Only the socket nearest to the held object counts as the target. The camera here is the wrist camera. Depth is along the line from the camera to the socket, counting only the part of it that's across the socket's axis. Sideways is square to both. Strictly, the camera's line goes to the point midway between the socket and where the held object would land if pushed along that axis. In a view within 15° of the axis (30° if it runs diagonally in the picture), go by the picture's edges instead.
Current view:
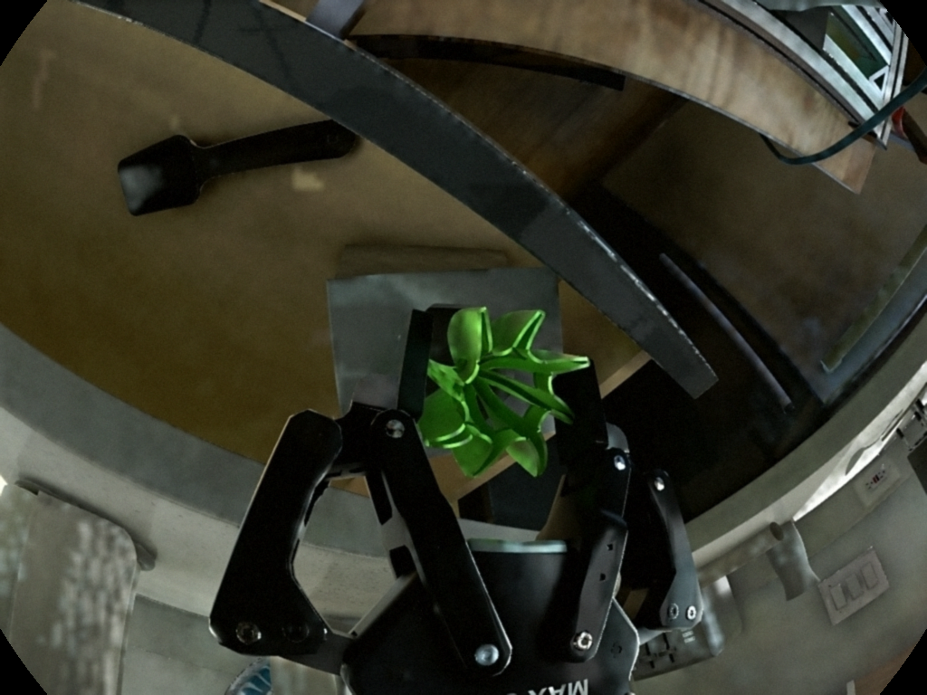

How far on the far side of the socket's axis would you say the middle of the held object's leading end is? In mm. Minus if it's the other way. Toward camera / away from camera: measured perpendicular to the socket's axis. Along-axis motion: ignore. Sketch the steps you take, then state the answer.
Leading end at (465, 371), socket at (457, 367)
Gap along the axis ≈ 5.2 mm
Pushed straight in, it lands at (461, 370)
Its miss has a component of 5.2 px away from the camera
Scale that way ≈ 2.13 px/mm
Offset = 5.2 / 2.13 = 2.4 mm
Answer: 2.4
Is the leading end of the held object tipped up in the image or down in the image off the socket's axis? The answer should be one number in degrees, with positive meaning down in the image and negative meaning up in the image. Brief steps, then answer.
Leading end at (465, 371)
50 mm back along its center line: (513, 400)
If it were straight, that would be at (516, 390)
The difference has a component of 10.2 px down in the image
At about 3.23 px/mm, that's 10.2 / 3.23 = 3.2 mm
Its tail end leans asin(3.2 / 50) = 4° that way, so its leading end points up in the image
Answer: -4
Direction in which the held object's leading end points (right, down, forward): [-0.30, -0.12, 0.95]
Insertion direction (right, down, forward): [-0.31, -0.05, 0.95]
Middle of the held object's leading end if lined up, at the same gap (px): (460, 368)
